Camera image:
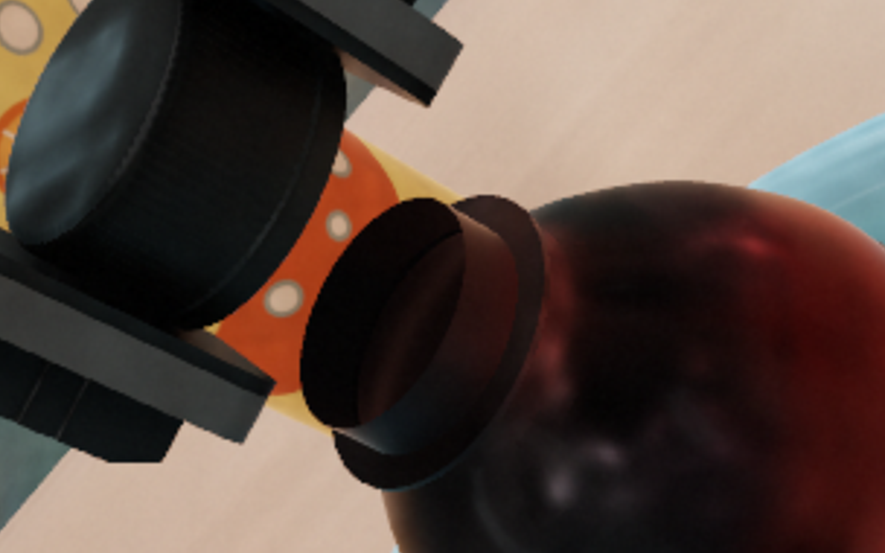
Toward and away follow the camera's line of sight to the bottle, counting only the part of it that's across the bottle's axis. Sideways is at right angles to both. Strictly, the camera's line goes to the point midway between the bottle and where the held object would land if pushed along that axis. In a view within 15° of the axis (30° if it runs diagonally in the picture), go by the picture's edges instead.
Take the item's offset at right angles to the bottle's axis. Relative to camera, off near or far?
Far
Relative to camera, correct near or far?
Near
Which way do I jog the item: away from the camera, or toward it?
toward
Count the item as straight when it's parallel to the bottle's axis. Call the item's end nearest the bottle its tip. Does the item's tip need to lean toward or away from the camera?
It needs to lean away from the camera.
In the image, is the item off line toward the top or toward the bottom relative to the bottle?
Toward the top
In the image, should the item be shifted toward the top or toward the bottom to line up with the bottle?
Toward the bottom
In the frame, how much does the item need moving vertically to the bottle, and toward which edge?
4.9 mm, toward the bottom edge
